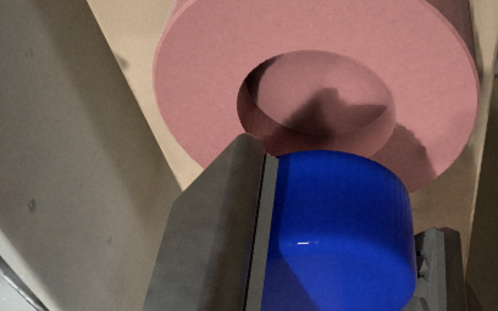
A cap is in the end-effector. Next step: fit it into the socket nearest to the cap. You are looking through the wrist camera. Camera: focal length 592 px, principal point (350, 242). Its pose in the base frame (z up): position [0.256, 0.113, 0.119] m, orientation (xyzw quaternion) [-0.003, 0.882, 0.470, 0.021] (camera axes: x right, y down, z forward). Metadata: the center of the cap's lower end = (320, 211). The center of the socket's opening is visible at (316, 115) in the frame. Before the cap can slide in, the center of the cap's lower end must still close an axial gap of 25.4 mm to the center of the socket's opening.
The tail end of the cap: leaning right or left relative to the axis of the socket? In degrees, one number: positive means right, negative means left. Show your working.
Leading end at (320, 211)
10 mm back along its center line: (320, 259)
If it were straight, that would be at (316, 259)
The difference has a component of 4.0 px right
At about 6.05 px/mm, that's 4.0 / 6.05 = 0.7 mm
Its tail end leans asin(0.7 / 10) = 4° that way, so its leading end points left
Answer: 4

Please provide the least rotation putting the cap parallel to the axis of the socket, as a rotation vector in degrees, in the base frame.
[0, 4, 0]

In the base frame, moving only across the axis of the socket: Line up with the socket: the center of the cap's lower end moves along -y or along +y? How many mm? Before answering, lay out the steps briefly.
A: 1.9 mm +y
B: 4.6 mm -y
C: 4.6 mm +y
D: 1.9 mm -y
Move right ≈ -2.4 mm, along [-0.99, 0.12, 0.00]
Move to the far side ≈ 2.2 mm, along [0.12, 0.99, 0.00]
y: -2.4 × 0.12 + 2.2 × 0.99 = 1.9 mm
Answer: A

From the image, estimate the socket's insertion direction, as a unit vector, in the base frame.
[0.00, 0.00, -1.00]

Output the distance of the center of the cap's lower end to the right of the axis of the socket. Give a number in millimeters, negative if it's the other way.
2.4

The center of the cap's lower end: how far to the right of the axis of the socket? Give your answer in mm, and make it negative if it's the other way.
2.4

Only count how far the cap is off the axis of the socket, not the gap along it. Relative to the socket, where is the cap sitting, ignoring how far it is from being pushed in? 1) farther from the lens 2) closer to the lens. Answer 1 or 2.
2

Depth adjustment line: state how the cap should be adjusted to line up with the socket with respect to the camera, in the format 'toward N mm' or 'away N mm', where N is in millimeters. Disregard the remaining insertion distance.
away 2.2 mm

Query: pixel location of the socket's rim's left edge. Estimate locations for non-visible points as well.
(236, 107)

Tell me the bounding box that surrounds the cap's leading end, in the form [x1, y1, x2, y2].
[230, 149, 410, 258]

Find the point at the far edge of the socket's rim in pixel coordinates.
(312, 167)

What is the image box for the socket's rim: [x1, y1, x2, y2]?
[236, 49, 396, 168]

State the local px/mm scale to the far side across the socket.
3.6

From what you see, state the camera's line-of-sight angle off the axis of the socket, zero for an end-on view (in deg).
44°

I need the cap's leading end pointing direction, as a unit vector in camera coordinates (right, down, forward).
[-0.03, -0.83, 0.55]

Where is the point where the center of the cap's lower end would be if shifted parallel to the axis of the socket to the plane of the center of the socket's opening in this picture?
(329, 108)
